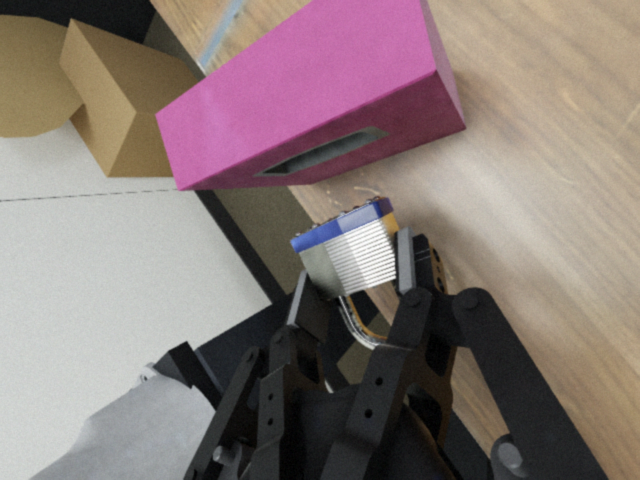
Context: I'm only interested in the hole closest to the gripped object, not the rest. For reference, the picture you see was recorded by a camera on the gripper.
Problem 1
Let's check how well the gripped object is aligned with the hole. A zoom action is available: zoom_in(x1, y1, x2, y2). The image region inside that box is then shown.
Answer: zoom_in(200, 80, 480, 360)
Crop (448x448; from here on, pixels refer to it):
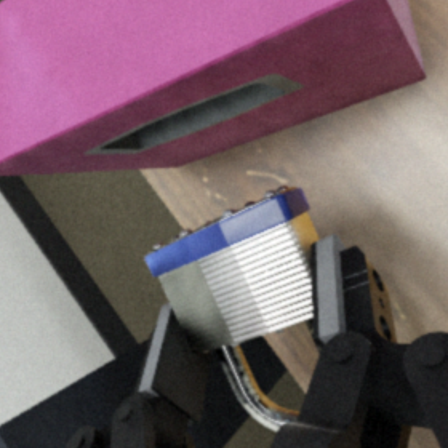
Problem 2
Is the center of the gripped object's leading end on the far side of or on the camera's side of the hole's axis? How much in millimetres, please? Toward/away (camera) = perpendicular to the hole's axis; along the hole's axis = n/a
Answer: Hard to tell from this view: probably between 1.0 mm to the camera's side and 9.0 mm to the far side. A closer look or another angle would help.
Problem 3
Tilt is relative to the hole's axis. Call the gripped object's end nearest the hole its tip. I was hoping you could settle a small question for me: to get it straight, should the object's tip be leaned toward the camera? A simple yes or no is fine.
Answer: Yes
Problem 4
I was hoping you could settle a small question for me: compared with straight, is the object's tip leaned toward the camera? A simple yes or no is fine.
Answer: No
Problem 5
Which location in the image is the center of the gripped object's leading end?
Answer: [216, 215]
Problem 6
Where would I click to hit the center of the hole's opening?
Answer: [190, 121]
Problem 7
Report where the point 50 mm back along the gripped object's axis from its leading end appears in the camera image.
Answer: [280, 358]
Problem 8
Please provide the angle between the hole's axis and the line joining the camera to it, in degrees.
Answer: 78.3°
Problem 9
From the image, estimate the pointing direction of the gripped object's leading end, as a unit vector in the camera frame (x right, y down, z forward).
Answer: [-0.41, -0.91, -0.02]
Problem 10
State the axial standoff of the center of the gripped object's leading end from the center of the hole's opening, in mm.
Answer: 29.9 mm
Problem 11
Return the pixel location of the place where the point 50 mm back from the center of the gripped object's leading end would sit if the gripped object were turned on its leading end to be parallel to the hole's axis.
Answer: [257, 364]
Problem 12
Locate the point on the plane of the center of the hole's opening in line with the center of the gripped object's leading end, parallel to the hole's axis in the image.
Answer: [192, 123]
